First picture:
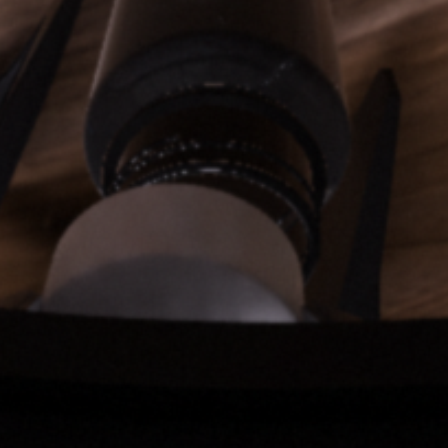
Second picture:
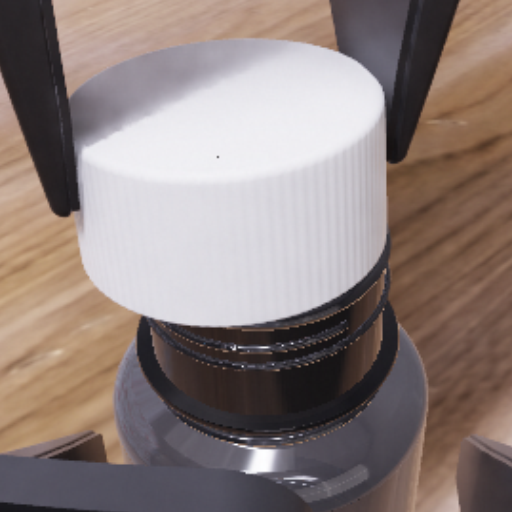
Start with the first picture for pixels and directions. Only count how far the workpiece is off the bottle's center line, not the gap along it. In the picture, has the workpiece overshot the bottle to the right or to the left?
It has overshot to the left.
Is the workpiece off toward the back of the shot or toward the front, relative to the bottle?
Toward the back
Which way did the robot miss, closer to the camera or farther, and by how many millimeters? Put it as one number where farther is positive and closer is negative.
+3.9 mm
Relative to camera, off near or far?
Far
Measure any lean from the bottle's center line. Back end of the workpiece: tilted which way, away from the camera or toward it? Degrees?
Toward the camera, 6°
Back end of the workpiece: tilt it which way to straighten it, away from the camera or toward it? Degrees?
Away from the camera, 6°
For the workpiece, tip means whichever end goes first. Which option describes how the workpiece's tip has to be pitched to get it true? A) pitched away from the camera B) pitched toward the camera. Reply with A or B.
B
